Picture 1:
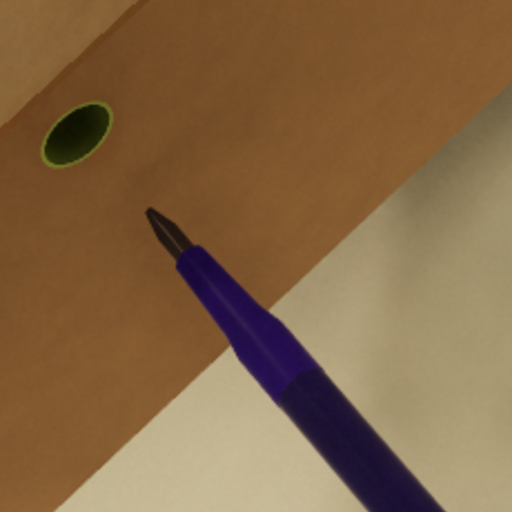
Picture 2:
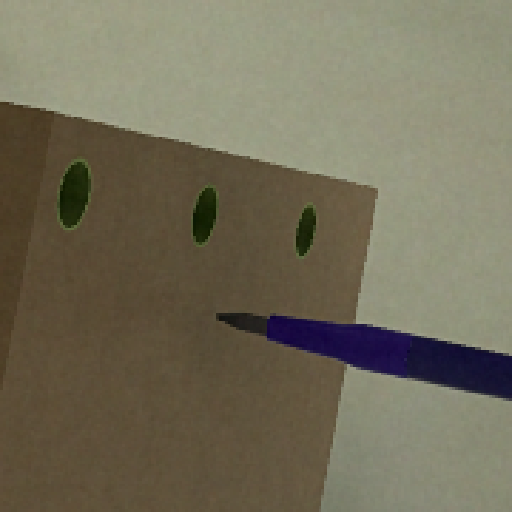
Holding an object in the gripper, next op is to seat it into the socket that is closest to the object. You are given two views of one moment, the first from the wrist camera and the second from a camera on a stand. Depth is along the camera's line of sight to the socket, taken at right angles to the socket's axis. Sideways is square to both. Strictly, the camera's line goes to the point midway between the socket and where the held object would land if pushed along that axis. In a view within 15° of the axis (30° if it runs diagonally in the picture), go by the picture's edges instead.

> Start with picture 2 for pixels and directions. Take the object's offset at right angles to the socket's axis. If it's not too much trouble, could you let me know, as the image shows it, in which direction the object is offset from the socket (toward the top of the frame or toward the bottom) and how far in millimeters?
Toward the bottom of the frame, 9.3 mm
